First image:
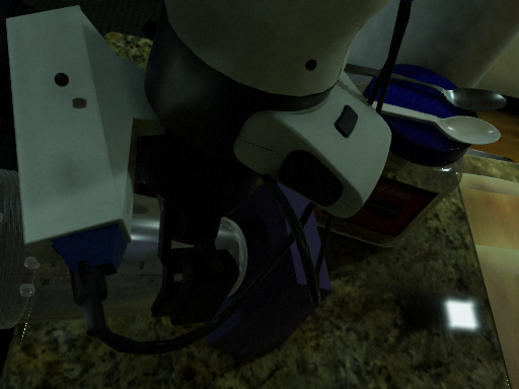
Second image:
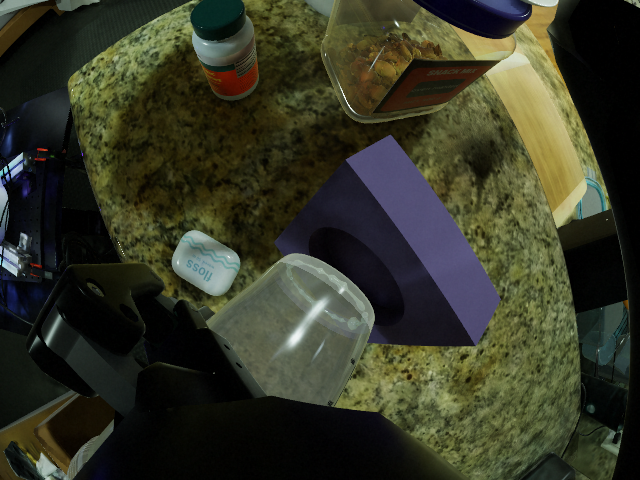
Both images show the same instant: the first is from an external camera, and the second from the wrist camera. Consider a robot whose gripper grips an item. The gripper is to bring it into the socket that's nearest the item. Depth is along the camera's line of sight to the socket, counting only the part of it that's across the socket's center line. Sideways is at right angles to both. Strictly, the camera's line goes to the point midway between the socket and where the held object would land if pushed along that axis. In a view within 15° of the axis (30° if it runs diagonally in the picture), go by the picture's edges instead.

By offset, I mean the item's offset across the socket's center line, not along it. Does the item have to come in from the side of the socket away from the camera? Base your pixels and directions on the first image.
Yes
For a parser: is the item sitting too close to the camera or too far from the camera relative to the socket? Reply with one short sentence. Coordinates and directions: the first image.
It is too far from the camera.
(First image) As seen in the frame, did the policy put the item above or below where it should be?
Below
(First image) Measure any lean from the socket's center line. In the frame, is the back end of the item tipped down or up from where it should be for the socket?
down
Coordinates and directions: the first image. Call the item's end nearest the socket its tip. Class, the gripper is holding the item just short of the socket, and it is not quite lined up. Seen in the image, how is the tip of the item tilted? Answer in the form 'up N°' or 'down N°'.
up 8°
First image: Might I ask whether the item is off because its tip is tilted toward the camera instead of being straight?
No
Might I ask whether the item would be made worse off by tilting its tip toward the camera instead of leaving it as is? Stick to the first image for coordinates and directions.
No
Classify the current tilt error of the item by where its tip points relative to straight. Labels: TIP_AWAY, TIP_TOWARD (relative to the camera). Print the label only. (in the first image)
TIP_AWAY
